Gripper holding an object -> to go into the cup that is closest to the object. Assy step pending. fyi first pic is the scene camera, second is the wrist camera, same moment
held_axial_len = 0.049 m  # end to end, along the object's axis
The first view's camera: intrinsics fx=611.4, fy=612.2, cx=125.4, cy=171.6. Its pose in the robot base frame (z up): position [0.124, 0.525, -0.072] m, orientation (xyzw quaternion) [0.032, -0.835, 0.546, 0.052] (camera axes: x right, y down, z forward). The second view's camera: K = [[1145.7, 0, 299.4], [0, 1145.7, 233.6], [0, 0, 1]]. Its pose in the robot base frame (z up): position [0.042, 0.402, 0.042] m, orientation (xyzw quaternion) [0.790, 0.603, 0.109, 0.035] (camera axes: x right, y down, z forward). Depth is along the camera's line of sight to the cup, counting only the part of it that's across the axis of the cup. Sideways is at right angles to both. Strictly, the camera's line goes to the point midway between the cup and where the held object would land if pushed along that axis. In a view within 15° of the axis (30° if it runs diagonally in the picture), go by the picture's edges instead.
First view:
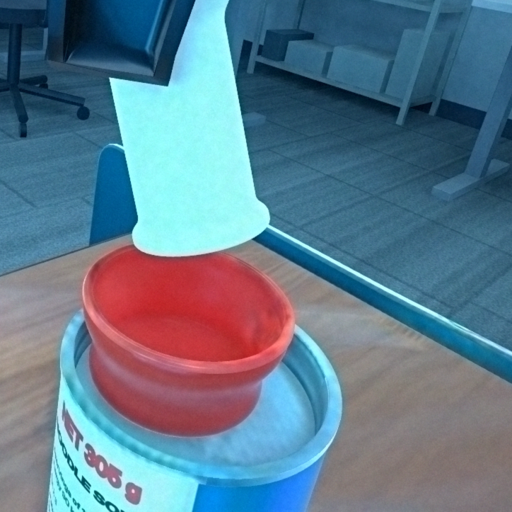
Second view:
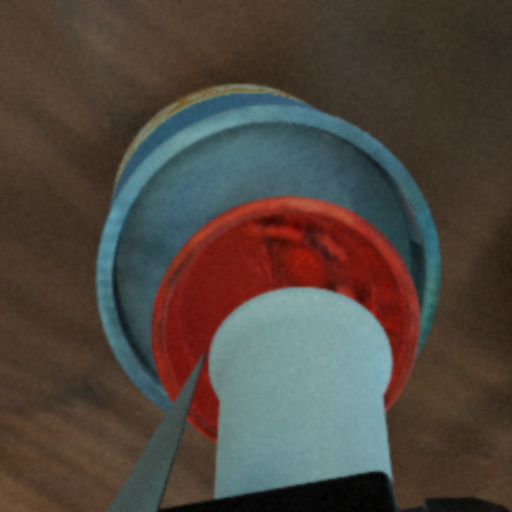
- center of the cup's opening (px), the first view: [188, 293]
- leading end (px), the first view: [200, 230]
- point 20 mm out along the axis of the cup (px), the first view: [204, 215]
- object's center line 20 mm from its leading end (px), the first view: [183, 139]
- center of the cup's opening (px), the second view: [288, 332]
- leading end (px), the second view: [300, 360]
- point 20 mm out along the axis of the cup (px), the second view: [303, 366]
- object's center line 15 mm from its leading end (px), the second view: [301, 422]
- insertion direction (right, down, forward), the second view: [-0.13, -0.19, 0.97]
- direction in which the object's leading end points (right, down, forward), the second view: [-0.02, -0.53, 0.85]
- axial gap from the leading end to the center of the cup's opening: 16.3 mm
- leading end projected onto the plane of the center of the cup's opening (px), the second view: [288, 332]
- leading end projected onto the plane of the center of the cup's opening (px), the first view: [188, 293]

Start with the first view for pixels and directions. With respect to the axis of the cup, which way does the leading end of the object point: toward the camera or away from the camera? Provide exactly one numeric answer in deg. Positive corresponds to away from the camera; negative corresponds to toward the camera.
-7

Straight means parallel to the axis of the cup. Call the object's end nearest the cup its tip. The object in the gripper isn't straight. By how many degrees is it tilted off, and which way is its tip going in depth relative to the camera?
7°, tip toward the camera

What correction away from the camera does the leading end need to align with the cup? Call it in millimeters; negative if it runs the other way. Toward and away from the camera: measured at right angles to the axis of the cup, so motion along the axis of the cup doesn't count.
-0.1

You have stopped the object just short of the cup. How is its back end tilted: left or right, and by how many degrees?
Left, 21°
